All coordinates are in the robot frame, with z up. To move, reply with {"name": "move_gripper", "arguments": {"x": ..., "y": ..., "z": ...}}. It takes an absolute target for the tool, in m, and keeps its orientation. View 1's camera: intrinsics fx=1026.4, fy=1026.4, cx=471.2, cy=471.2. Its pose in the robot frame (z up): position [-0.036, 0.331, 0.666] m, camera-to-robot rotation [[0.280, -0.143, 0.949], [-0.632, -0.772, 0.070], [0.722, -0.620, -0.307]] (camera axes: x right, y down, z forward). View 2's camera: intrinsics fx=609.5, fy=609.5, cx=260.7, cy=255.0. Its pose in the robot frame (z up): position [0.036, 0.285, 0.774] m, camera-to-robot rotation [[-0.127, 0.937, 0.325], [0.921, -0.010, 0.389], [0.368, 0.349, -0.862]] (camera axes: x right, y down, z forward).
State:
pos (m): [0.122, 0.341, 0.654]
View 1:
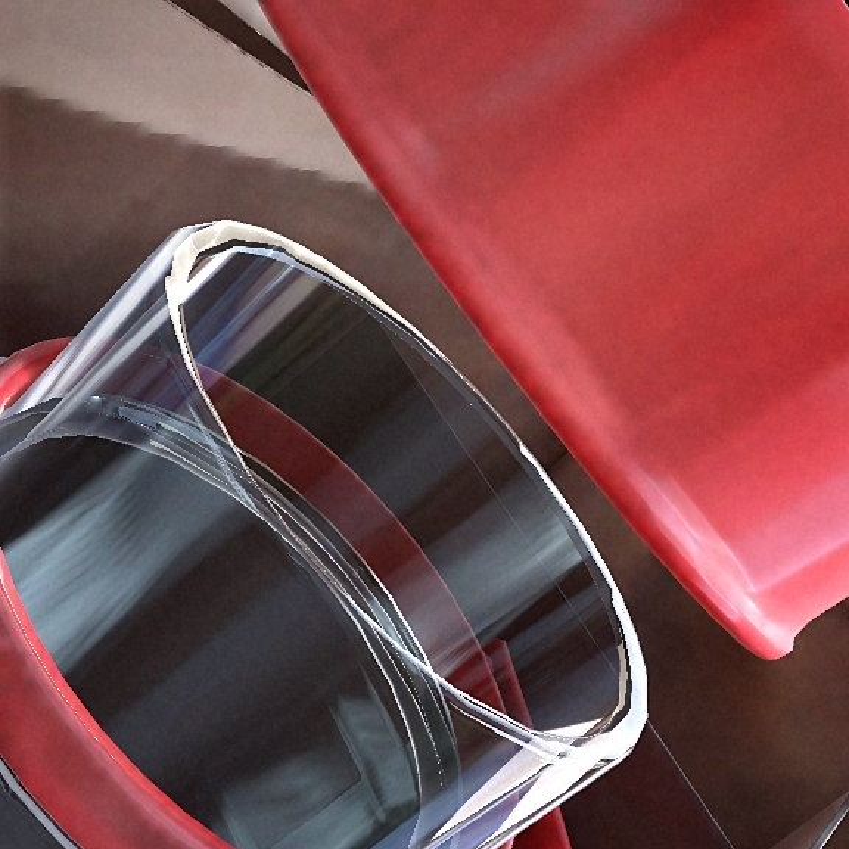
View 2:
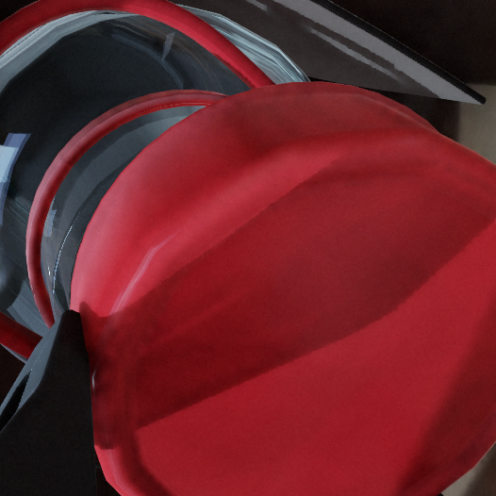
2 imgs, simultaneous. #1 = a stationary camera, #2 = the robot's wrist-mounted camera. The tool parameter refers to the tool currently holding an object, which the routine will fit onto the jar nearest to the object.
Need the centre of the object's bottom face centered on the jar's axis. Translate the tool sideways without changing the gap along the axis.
{"name": "move_gripper", "arguments": {"x": 0.133, "y": 0.333, "z": 0.654}}

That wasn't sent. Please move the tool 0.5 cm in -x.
{"name": "move_gripper", "arguments": {"x": 0.117, "y": 0.341, "z": 0.654}}
